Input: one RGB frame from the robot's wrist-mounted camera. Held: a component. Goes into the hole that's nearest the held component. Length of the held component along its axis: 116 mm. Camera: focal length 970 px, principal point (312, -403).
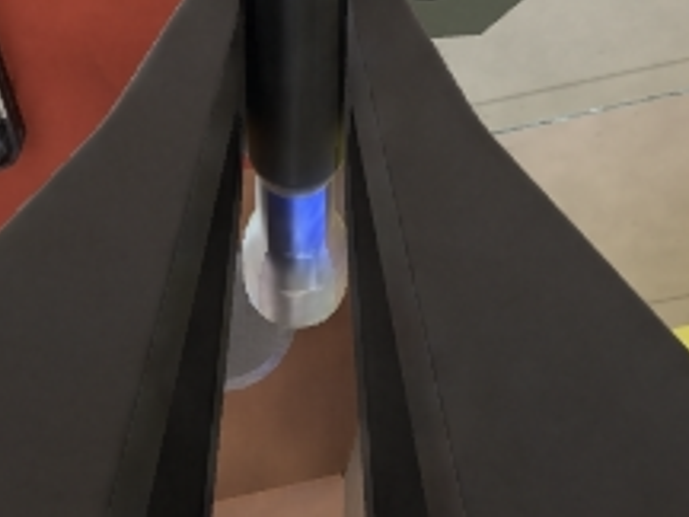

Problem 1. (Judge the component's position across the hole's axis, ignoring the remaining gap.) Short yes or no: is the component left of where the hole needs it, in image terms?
No

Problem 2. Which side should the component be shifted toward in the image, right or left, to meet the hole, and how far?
Left, 9.0 mm

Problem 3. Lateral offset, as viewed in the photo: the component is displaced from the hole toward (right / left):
Right

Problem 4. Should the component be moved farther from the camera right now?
Yes
